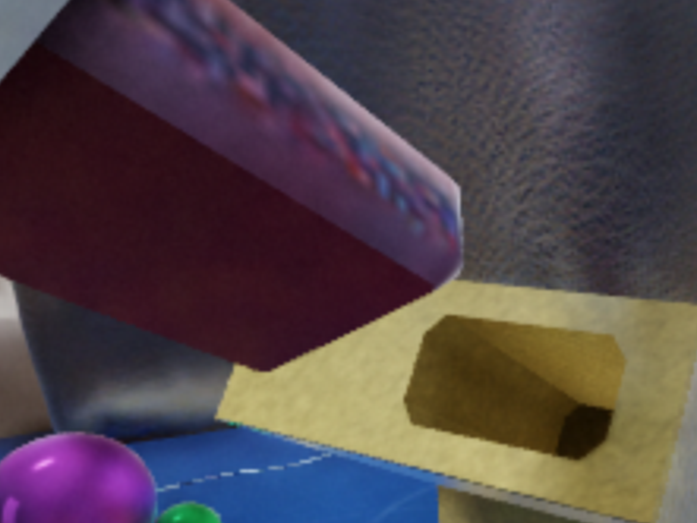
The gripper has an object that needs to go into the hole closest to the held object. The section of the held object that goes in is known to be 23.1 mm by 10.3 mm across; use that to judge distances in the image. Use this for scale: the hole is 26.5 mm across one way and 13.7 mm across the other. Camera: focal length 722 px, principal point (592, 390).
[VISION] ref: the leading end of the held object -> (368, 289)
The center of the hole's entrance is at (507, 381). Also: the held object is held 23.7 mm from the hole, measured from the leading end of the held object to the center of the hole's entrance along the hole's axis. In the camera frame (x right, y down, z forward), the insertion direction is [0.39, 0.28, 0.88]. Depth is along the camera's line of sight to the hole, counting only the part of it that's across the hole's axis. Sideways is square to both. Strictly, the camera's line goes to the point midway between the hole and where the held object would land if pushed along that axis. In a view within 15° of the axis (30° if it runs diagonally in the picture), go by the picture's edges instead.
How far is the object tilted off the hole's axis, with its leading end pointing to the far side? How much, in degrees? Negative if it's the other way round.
-9

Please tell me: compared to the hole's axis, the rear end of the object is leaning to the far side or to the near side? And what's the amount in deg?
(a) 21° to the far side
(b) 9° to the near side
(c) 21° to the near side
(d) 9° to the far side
d

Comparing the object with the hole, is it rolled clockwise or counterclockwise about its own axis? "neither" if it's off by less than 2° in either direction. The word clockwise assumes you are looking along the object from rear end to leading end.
counterclockwise

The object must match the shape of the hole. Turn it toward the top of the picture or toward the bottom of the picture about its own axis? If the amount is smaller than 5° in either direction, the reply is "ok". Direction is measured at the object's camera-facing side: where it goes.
down
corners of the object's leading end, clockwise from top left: (282, 290), (471, 185), (476, 286), (274, 382)
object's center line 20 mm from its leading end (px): (107, 146)
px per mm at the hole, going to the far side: 7.5
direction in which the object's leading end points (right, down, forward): [0.52, 0.31, 0.79]
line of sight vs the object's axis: 56°
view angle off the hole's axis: 35°
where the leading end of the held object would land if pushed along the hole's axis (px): (510, 376)
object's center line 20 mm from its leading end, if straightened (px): (135, 145)
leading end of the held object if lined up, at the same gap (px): (364, 295)
